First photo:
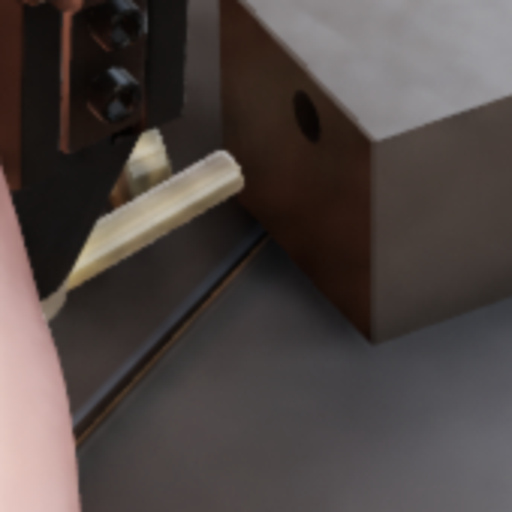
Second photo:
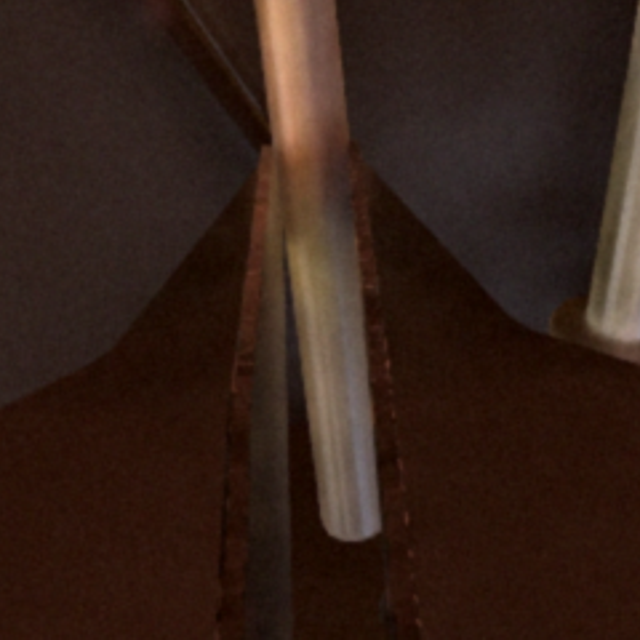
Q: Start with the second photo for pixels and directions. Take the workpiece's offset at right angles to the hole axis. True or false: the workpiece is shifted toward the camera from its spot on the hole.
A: True
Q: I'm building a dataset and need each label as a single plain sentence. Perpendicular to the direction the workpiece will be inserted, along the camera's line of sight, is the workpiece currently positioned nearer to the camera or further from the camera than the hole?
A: It is positioned nearer to the camera.
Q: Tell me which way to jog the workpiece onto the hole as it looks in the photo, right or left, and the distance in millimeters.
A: Right, 5 millimeters
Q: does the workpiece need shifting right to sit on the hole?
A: yes
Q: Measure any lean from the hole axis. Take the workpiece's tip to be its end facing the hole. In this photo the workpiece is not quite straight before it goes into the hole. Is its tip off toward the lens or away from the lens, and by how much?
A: Toward the lens, 6°
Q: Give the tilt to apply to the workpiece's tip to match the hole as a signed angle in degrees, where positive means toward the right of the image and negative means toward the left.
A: -9°
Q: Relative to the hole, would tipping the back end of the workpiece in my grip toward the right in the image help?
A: Yes
